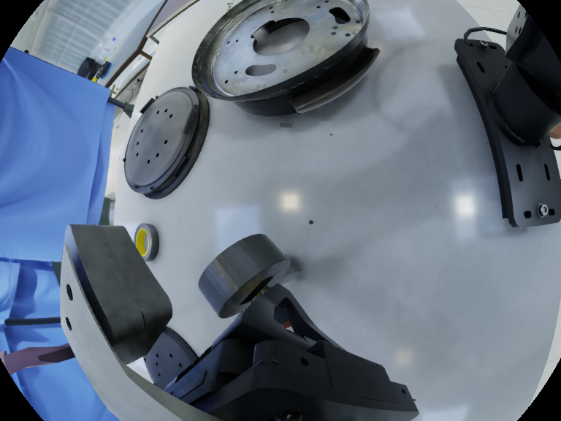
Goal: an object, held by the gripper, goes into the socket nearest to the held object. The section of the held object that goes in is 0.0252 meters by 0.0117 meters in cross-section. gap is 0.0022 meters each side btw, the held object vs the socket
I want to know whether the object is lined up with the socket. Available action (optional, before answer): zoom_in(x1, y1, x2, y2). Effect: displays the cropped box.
zoom_in(210, 260, 310, 360)
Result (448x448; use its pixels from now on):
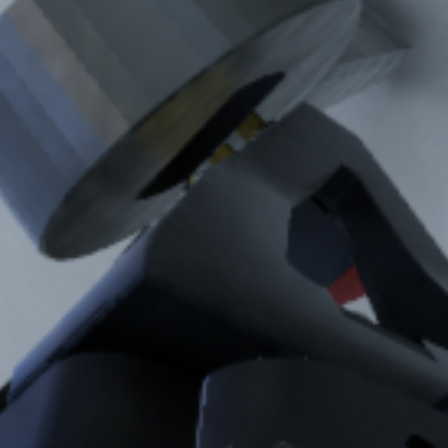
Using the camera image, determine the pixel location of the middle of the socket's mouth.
[210, 138]
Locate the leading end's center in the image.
[217, 151]
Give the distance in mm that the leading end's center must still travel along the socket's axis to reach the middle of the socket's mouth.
1.3 mm
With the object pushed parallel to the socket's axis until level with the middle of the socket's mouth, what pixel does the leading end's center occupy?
[211, 145]
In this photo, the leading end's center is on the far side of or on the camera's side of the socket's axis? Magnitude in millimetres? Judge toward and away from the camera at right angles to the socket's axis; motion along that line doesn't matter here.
Can't tell exactly from this view: probably between 0.0 mm and 11.0 mm to the far side. I'd look again from closer, or from another side.
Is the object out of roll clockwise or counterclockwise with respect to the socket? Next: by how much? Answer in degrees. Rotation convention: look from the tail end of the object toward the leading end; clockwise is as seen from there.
8 degrees counterclockwise
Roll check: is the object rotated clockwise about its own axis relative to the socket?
no
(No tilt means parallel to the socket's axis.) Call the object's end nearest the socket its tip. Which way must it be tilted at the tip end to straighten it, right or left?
right
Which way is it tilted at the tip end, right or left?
left
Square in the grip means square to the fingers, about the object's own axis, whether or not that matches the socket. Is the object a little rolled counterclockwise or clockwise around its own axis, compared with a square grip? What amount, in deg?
8 degrees counterclockwise
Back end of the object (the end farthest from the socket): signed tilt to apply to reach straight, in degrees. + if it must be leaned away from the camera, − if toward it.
-5°
